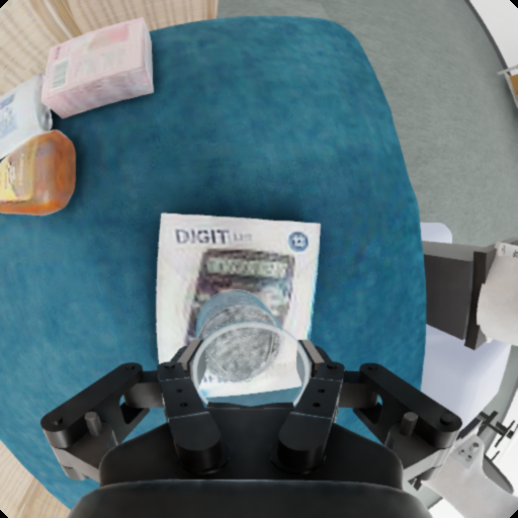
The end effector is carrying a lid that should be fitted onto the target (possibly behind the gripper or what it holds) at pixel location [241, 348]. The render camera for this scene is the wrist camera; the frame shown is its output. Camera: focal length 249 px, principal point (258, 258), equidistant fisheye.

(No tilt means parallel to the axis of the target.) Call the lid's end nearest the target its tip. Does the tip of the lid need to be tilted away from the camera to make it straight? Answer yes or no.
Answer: no
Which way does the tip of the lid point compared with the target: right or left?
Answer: Right
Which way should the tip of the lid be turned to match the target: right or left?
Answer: Left
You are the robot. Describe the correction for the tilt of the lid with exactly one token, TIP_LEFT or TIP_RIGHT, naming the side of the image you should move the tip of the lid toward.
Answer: TIP_LEFT
